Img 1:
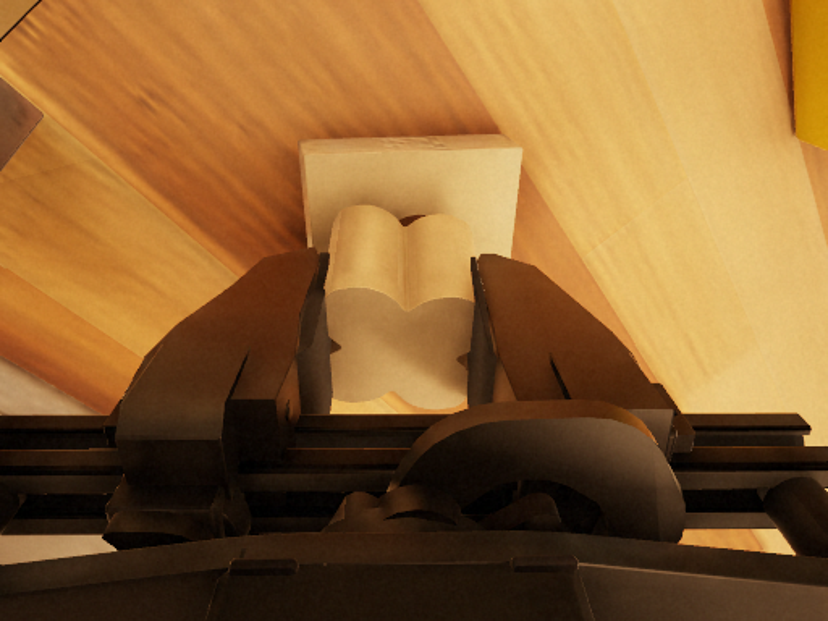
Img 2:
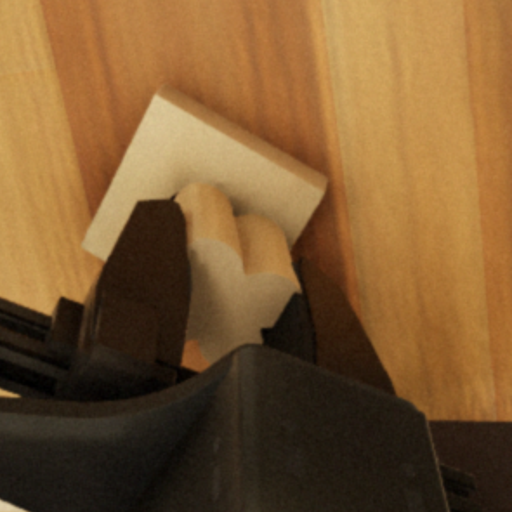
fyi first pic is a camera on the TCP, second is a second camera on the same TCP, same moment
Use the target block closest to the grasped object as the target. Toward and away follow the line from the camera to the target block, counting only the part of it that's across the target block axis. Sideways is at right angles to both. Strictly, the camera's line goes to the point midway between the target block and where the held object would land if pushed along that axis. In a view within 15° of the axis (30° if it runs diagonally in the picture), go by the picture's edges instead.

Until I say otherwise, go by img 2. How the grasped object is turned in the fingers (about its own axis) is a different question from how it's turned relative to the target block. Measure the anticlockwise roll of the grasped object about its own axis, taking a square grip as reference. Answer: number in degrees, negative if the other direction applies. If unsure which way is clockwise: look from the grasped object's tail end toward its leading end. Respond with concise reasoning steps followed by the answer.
Across its leading end, its midline runs from x=160, y=217 to x=261, y=274
Square in the fingers, that would run from x=156, y=223 to x=265, y=268
So it's rolled about 7° clockwise
Answer: -7

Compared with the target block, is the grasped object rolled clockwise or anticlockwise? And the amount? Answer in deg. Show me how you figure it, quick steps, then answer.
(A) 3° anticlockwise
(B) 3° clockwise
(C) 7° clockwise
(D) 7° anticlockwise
Across its leading end, its midline runs from x=160, y=217 to x=261, y=274
Matched to the target block, that would run from x=157, y=223 to x=265, y=268
So it's rolled about 7° clockwise
Answer: C

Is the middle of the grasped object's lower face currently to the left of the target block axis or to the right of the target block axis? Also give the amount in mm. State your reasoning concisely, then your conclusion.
Leading end at x=211, y=246, target block at x=197, y=222
Gap along the axis ≈ 5.3 mm
Pushed straight on, it lands at x=216, y=236
Its miss has a component of 23.4 px to the right
Scale that way ≈ 4.43 px/mm
Offset = 23.4 / 4.43 = 5.3 mm
Answer: Right, 5.3 mm

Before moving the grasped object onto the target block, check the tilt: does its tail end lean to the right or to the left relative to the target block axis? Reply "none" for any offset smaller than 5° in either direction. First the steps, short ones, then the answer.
Leading end at x=211, y=246
20 mm back along its center line: x=218, y=292
If it were straight, that would be at x=193, y=287
The difference has a component of 25.0 px to the right
At about 4.98 px/mm, that's 25.0 / 4.98 = 5.0 mm
Its tail end leans asin(5.0 / 20) = 14° that way, so its leading end points to the left
Answer: Right

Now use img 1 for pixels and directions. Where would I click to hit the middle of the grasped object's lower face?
x=398, y=264

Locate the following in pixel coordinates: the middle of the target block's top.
x=416, y=252

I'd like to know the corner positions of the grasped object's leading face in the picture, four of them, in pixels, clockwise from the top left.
x=334, y=200, x=478, y=217, x=453, y=320, x=326, y=307

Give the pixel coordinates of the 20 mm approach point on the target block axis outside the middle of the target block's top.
x=447, y=303

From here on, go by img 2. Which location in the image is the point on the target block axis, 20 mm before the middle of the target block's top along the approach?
x=177, y=260

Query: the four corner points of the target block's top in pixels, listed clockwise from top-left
x=154, y=93, x=330, y=190, x=235, y=339, x=76, y=251

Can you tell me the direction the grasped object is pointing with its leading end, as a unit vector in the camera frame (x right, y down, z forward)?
[-0.03, -0.44, 0.90]

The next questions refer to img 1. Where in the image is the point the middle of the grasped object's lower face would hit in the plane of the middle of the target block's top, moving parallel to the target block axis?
x=391, y=252
